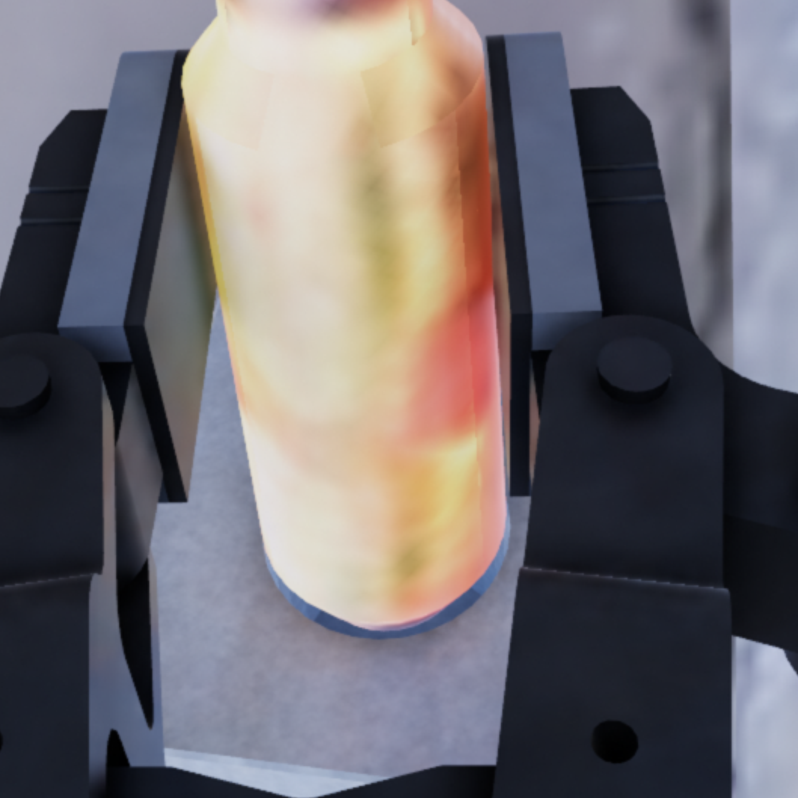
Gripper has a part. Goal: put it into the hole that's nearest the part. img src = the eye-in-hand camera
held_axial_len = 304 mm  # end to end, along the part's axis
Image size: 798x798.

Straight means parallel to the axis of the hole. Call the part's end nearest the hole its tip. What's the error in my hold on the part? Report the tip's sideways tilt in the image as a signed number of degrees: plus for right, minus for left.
-2°

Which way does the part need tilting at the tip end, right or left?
Right

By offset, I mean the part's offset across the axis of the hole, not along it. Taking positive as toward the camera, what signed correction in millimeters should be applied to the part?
-7.1 mm

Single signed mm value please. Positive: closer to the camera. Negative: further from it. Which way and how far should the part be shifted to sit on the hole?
-7.1

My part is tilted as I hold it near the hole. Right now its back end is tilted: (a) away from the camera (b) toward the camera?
a

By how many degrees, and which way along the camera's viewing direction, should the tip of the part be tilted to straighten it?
4° away from the camera
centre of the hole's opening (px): (385, 525)
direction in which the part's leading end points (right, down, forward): [0.10, 0.73, 0.68]
